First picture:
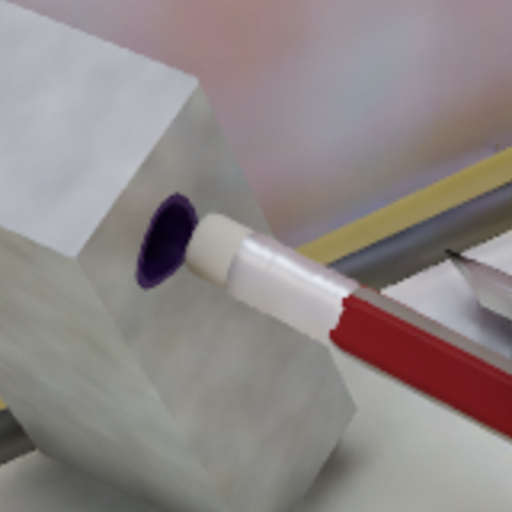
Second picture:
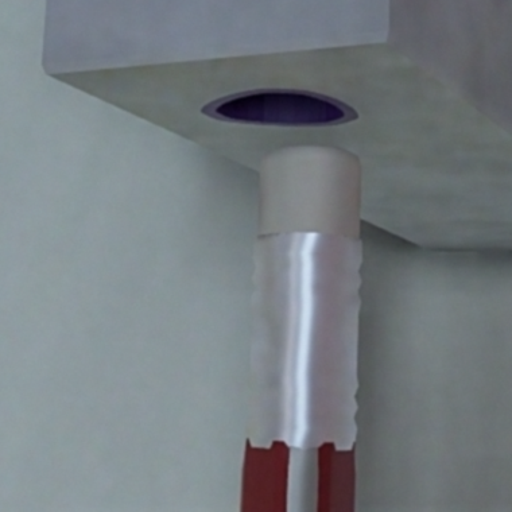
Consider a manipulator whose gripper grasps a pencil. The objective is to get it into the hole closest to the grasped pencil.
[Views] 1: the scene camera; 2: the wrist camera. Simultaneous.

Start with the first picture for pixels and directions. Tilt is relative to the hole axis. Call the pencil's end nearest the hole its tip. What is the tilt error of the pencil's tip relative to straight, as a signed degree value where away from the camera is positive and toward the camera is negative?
-2°
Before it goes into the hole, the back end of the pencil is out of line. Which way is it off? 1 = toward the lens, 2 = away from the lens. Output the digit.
2
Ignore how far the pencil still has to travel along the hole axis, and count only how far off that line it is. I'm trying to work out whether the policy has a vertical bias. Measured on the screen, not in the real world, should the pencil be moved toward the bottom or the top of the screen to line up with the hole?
Bottom
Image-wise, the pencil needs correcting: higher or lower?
Lower
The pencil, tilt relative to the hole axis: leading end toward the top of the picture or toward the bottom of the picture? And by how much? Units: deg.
3° up
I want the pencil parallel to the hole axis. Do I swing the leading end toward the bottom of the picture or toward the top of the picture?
down
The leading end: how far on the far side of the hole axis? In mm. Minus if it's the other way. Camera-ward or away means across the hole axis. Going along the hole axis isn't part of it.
1.5
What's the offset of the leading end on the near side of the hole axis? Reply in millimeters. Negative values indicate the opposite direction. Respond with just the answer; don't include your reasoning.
-1.5
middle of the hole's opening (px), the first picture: (167, 241)
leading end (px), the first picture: (200, 239)
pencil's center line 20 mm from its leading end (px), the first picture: (358, 320)
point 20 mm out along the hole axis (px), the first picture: (326, 311)
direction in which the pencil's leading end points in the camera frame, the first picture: [-0.84, -0.37, 0.40]
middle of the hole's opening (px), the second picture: (280, 109)
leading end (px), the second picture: (312, 149)
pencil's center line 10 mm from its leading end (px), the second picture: (306, 302)
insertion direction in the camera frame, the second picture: [0.02, -0.97, 0.26]
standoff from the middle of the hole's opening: 2.7 mm
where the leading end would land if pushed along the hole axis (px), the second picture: (313, 110)
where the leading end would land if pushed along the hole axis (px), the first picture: (180, 230)
